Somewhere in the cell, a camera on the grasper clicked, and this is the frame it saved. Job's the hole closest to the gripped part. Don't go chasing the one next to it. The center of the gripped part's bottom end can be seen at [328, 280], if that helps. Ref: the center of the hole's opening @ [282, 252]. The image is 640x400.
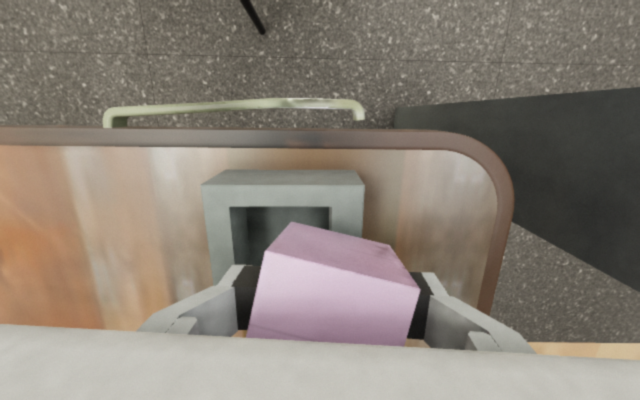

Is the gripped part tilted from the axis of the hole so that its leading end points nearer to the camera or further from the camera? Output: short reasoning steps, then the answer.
If it were straight, the gripped part would be seen about 34° from end-on
It's seen about 23° from end-on
Its back end leans 34 - 23 = 11° nearer to the camera, so its leading end points further from the camera
So: further
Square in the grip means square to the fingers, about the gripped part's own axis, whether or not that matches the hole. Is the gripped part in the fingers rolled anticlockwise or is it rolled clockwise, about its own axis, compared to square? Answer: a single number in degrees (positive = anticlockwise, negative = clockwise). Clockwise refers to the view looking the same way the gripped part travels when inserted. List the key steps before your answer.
Across its leading end, its midline runs from [280, 268] to [377, 292]
Square in the fingers, that would run from [279, 278] to [378, 282]
So it's rolled about 12° clockwise
So: -12
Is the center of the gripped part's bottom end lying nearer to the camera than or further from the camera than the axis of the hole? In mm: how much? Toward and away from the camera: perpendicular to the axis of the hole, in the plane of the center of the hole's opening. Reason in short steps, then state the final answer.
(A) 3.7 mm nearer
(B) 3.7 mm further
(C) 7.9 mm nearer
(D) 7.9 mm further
Leading end at [328, 280], hole at [282, 252]
Gap along the axis ≈ 9.8 mm
Pushed straight in, it lands at [327, 269]
Its miss has a component of 13.3 px further from the camera
Scale that way ≈ 1.69 px/mm
Offset = 13.3 / 1.69 = 7.9 mm
So: D
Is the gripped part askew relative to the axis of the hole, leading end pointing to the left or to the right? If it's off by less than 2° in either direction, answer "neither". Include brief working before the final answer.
Leading end at [328, 280]
30 mm back along its center line: [326, 311]
If it were straight, that would be at [331, 325]
The difference has a component of 6.3 px to the left
At about 2.57 px/mm, that's 6.3 / 2.57 = 2.5 mm
Its back end leans asin(2.5 / 30) = 5° that way, so its leading end points to the right
So: right
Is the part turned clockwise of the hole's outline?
Yes.
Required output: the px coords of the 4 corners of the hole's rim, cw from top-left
[228, 206], [332, 206], [330, 294], [237, 294]
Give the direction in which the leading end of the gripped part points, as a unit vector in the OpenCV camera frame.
[0.06, -0.10, 0.99]
